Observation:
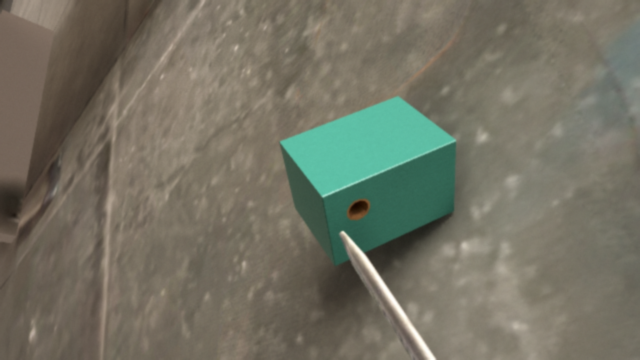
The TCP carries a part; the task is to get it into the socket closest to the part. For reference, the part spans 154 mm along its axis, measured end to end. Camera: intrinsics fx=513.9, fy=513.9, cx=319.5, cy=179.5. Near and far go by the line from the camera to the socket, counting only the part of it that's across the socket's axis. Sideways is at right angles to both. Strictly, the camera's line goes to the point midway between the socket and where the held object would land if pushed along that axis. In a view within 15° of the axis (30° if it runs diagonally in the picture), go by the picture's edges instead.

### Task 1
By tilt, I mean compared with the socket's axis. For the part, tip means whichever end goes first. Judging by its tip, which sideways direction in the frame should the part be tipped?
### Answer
Left
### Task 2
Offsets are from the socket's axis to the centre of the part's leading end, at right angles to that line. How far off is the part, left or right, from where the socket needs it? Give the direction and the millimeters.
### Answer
9 mm left
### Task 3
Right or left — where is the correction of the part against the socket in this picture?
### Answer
Right
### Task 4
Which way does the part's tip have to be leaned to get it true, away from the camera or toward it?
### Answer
Toward
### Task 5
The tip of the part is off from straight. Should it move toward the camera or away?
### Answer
toward
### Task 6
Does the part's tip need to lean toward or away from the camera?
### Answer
It needs to lean toward the camera.
